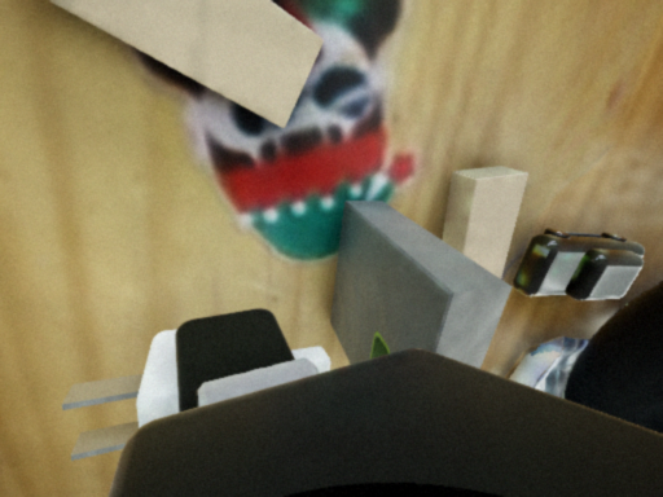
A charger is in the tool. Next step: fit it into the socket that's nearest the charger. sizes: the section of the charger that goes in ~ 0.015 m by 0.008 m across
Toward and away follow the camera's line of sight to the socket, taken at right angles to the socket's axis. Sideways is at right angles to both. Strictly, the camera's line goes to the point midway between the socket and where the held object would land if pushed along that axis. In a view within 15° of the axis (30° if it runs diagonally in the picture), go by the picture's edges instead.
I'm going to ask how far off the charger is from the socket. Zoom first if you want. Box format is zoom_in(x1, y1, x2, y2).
zoom_in(120, 157, 460, 497)
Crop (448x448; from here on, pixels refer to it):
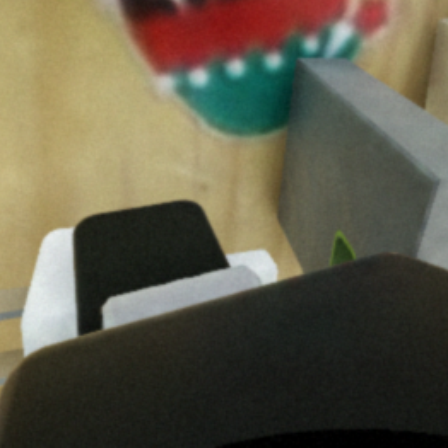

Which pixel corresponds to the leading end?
[271, 286]

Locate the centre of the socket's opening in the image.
[340, 272]

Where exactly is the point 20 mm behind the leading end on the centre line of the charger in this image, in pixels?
[174, 304]

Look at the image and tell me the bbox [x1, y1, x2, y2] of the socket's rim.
[327, 231, 355, 313]

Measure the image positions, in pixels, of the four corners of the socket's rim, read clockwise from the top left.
[337, 231], [355, 259], [343, 313], [327, 283]

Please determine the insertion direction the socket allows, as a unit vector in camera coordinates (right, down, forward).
[0.95, -0.04, 0.32]

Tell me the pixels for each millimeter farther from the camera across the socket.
1.8

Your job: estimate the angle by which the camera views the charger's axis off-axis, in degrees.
71

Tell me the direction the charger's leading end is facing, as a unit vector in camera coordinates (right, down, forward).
[0.93, -0.03, 0.37]

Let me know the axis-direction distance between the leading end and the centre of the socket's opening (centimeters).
1.7

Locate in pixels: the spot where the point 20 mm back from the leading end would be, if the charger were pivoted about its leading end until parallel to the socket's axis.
[173, 303]

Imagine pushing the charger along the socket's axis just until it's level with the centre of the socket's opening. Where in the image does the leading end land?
[344, 273]

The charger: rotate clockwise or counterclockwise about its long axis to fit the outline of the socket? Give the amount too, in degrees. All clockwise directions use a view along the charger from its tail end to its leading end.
9° clockwise

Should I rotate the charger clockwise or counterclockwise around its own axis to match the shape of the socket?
clockwise

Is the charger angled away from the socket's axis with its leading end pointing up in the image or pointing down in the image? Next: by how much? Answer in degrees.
1° up

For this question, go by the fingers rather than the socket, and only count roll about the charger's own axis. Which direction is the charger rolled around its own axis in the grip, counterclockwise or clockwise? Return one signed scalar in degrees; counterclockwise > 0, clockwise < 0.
10

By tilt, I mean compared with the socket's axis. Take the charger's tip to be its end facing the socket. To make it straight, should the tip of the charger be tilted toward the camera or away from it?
The tip should be tilted 4° toward the camera.

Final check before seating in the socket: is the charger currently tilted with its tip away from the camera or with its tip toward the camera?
It is tilted with its tip 4° away from the camera.

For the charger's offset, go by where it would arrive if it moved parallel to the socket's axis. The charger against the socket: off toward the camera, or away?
toward the camera

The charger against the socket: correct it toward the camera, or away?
away
